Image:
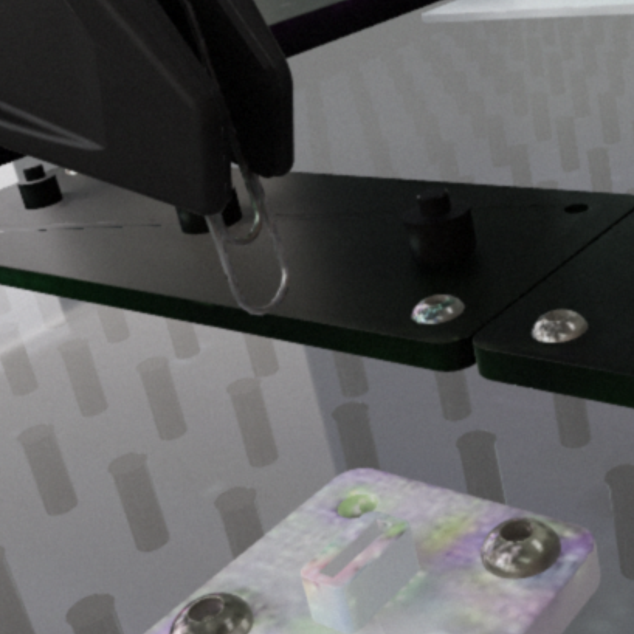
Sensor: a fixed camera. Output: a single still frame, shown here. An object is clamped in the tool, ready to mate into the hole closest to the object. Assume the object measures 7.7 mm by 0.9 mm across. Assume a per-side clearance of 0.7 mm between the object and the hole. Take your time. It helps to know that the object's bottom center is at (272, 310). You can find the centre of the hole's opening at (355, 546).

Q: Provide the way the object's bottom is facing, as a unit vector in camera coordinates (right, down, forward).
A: [0.23, 0.90, 0.38]
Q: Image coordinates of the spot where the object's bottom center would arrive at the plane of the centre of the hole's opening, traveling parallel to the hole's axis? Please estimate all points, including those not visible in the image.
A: (331, 537)
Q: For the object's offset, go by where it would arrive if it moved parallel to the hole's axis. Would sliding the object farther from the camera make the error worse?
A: Yes
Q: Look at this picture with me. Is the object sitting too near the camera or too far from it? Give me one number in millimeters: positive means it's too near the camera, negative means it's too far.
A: -3.1 mm
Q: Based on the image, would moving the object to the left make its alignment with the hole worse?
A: Yes
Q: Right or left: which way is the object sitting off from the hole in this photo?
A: left
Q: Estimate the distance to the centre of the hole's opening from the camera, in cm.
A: 12.6 cm
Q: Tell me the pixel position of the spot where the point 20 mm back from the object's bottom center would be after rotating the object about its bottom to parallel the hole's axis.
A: (225, 126)
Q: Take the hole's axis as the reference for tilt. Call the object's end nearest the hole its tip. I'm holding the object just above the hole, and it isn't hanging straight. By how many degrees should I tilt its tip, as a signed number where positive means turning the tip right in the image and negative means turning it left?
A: -5°
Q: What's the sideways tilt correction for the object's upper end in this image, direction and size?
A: Right, 5°
